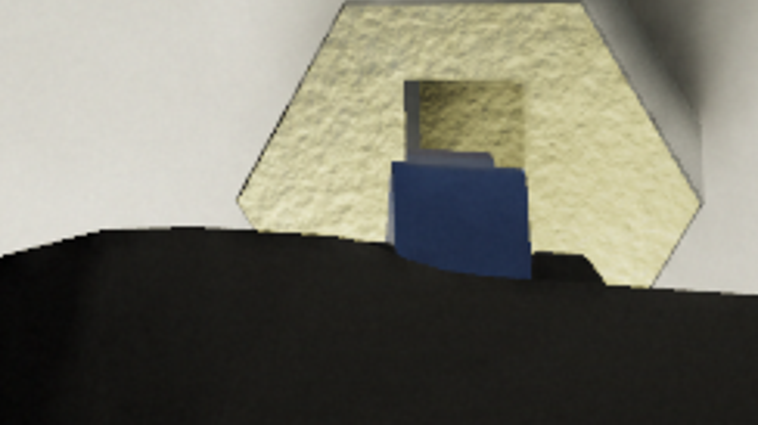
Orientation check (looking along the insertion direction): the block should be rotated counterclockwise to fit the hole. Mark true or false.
True
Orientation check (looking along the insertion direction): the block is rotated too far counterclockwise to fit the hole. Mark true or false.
False
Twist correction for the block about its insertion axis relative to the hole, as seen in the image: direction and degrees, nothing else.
counterclockwise 5°
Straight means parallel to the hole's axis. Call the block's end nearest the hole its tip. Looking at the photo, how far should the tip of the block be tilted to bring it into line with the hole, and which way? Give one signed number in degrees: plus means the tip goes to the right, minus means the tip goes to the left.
9°
